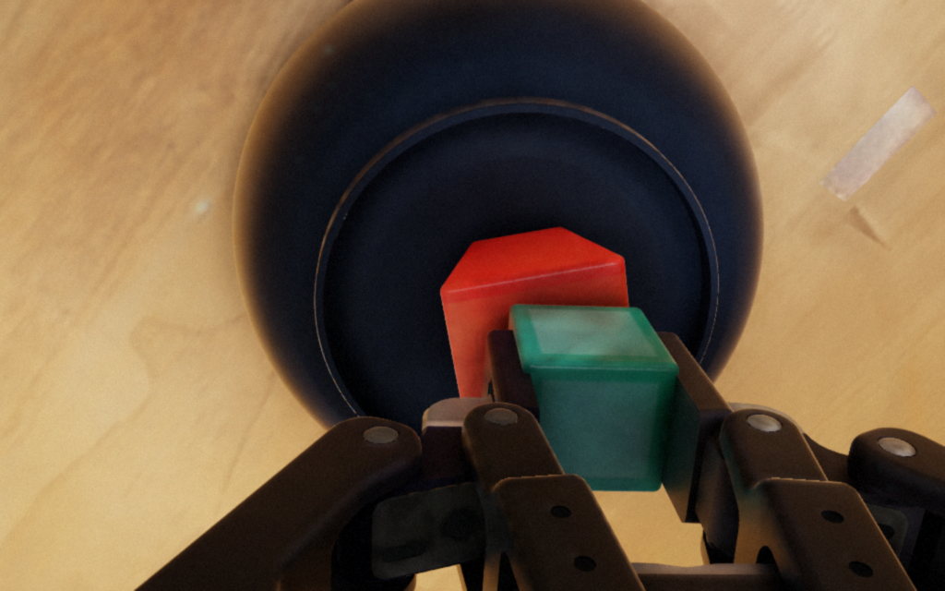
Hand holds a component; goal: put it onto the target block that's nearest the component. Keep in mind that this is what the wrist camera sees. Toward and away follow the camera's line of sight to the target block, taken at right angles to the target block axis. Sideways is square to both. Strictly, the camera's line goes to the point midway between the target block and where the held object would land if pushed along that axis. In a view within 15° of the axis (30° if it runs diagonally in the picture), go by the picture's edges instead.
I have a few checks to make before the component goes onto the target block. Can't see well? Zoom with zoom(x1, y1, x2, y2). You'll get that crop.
zoom(250, 90, 740, 580)
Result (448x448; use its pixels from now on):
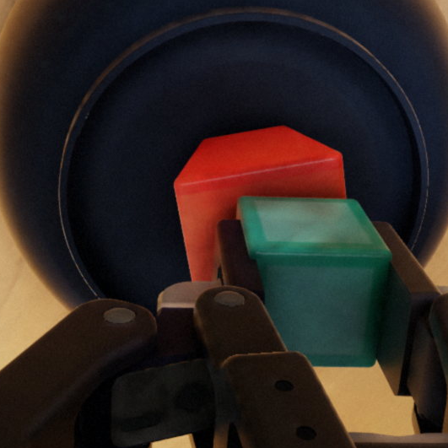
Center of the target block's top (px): (268, 241)
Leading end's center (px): (292, 249)
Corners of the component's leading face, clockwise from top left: (237, 194), (358, 197), (344, 300), (229, 298)
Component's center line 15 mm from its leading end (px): (303, 278)
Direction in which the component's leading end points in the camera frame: [-0.05, -0.35, 0.93]
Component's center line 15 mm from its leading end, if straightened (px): (304, 278)
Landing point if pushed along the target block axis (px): (291, 245)
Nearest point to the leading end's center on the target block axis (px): (269, 245)

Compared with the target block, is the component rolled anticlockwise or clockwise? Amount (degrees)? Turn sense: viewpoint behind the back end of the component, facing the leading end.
12° clockwise

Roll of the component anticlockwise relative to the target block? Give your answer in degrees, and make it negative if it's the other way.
-12

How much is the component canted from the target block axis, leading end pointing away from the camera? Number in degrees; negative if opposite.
1

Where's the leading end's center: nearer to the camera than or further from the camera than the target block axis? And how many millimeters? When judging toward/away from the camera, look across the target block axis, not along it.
3 mm further
